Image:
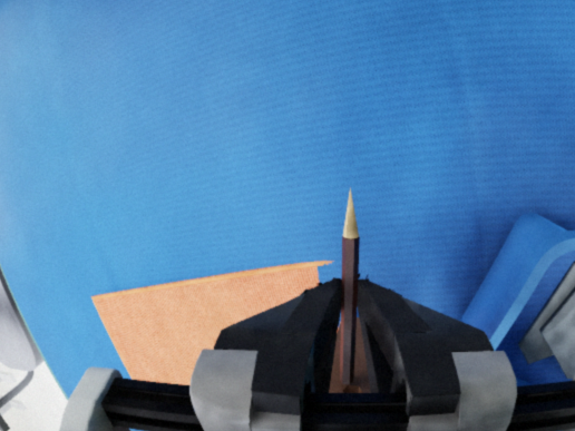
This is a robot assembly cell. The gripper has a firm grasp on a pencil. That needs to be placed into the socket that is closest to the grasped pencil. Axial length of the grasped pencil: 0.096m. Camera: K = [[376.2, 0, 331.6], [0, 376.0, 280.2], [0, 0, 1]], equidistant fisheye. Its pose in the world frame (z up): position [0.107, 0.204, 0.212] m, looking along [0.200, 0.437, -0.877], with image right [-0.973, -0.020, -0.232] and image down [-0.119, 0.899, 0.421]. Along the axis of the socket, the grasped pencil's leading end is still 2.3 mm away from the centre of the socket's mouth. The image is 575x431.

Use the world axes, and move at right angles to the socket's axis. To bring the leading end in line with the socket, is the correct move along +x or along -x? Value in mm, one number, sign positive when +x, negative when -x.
-4

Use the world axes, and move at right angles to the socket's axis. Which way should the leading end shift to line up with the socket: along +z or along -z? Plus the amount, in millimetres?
+z, 5 mm

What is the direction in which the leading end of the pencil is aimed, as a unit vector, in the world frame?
[-0.01, 1.00, -0.02]

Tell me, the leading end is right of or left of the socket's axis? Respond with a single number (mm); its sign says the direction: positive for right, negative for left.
-3

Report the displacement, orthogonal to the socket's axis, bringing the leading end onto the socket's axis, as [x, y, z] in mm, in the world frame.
[-4.1, 0.0, 4.7]

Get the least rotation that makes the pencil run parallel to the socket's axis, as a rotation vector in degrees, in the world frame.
[1, 0, 0]

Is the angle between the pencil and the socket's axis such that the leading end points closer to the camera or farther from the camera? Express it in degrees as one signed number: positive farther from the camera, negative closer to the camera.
1.0

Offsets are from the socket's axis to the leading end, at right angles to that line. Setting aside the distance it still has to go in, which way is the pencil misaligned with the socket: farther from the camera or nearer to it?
Farther

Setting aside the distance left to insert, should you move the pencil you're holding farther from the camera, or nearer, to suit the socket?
Nearer
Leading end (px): (346,380)
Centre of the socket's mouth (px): (352,391)
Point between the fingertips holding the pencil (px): (349,289)
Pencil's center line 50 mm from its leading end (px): (350,293)
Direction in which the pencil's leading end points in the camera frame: [-0.01, 0.89, 0.45]
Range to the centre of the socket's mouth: 18.8 cm
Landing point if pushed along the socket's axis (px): (346,384)
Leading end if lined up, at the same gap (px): (352,388)
